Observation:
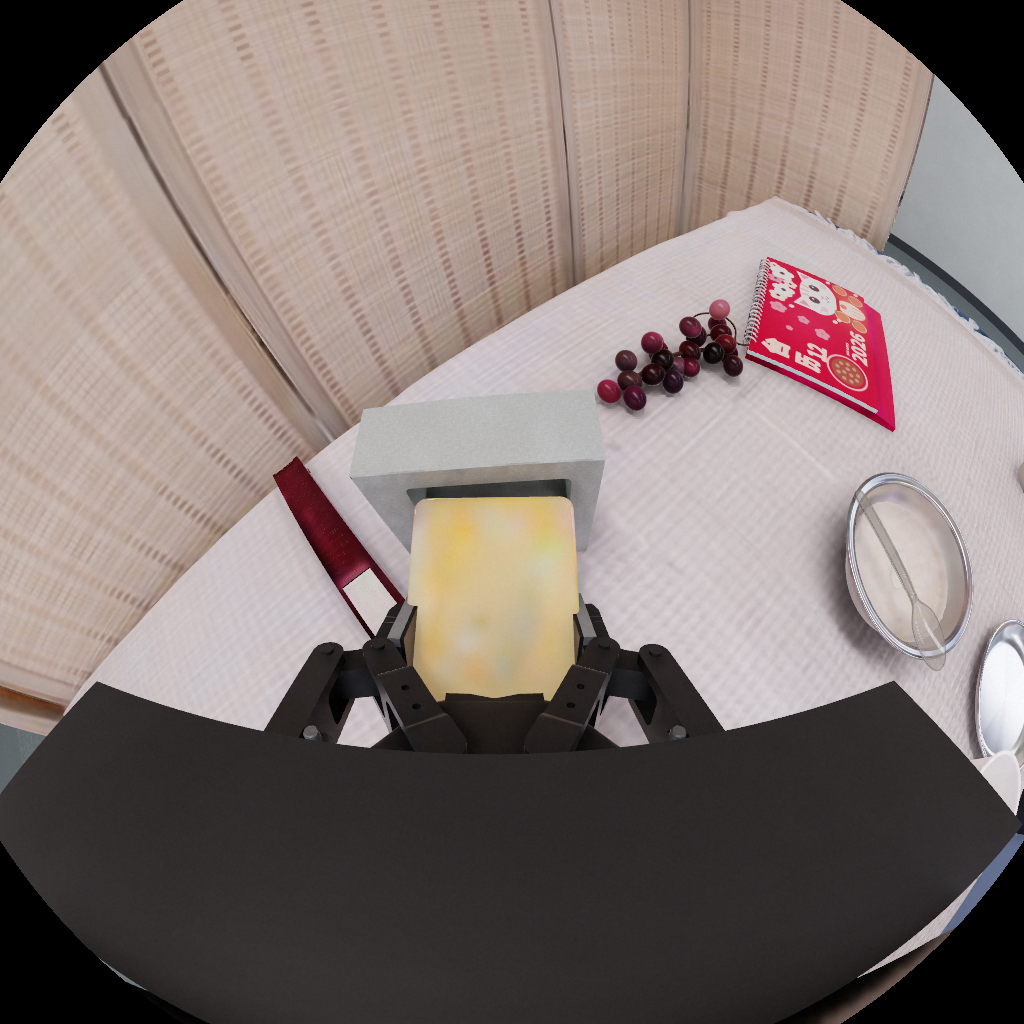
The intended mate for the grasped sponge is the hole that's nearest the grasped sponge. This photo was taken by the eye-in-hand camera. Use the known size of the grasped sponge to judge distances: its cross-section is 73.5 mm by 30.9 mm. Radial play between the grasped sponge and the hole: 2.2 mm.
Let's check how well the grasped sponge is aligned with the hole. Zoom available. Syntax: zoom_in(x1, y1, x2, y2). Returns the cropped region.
zoom_in(320, 360, 700, 740)
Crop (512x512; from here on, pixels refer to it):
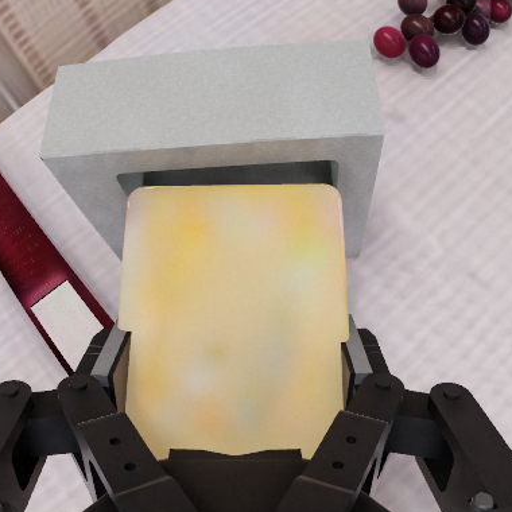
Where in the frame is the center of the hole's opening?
[230, 191]
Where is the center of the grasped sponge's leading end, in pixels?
[235, 200]
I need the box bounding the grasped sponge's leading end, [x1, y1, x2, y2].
[134, 181, 334, 217]
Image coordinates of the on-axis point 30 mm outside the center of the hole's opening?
[230, 268]
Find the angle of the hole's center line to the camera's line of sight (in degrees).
62°
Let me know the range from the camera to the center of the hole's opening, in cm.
20.6 cm
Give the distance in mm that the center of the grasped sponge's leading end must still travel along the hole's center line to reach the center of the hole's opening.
4 mm
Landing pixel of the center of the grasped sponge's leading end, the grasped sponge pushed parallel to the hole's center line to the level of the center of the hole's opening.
[235, 191]
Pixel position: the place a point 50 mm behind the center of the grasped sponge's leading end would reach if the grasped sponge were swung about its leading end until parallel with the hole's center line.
[236, 335]
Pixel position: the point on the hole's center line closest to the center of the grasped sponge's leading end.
[230, 199]
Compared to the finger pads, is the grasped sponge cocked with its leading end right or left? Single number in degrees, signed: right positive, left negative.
0
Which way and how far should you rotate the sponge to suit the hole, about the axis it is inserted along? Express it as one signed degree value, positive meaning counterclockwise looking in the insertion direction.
+3°
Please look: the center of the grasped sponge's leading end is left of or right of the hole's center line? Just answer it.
right
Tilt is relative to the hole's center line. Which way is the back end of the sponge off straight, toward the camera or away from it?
Away from the camera, by 4°.
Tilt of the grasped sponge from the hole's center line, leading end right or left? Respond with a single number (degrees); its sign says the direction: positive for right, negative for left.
1
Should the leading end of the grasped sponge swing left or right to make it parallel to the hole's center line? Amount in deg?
left, 1°
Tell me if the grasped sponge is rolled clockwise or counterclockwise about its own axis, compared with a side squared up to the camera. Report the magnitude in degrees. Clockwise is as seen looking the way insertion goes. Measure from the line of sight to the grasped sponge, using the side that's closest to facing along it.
counterclockwise, 4°
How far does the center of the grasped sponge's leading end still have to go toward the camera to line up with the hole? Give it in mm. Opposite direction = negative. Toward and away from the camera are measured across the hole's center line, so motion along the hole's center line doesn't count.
1
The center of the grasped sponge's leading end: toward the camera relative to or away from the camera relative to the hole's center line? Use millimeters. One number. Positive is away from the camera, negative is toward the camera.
1
